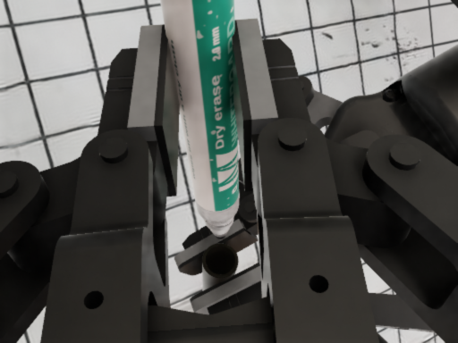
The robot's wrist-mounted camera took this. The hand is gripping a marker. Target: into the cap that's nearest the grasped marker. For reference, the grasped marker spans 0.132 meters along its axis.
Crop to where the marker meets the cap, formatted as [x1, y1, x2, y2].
[140, 190, 260, 310]
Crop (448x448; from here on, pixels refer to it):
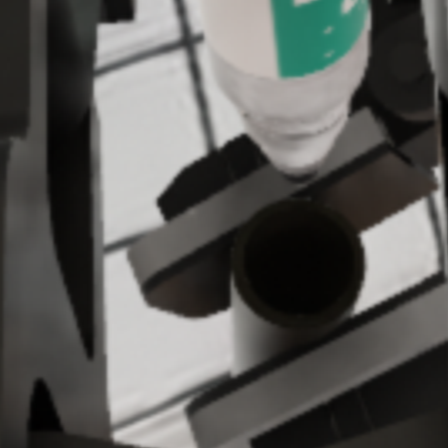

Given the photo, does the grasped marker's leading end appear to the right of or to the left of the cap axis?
left

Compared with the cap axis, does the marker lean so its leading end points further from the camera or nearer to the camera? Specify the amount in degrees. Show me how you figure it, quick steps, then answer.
If it were straight, the marker would be seen about 23° from end-on
It's seen about 26° from end-on
Its back end leans 26 - 23 = 3° further from the camera, so its leading end points nearer to the camera
=> nearer, 3°

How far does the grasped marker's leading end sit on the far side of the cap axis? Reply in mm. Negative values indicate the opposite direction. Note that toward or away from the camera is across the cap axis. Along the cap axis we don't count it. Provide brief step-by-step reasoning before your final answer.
Leading end at (301, 180), cap at (298, 260)
Gap along the axis ≈ 13.7 mm
Pushed straight in, it lands at (294, 225)
Its miss has a component of 34.0 px further from the camera
Scale that way ≈ 8.07 px/mm
Offset = 34.0 / 8.07 = 4.2 mm
=> 4.2

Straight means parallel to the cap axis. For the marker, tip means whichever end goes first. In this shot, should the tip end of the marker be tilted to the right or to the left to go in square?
It should be tilted to the left.

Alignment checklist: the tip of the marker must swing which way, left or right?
left
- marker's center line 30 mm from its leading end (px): (287, 43)
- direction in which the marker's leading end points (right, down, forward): [0.03, 0.56, 0.83]
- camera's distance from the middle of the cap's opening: 21.1 cm
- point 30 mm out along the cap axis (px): (314, 158)
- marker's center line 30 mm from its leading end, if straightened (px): (318, 61)
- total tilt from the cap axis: 7°
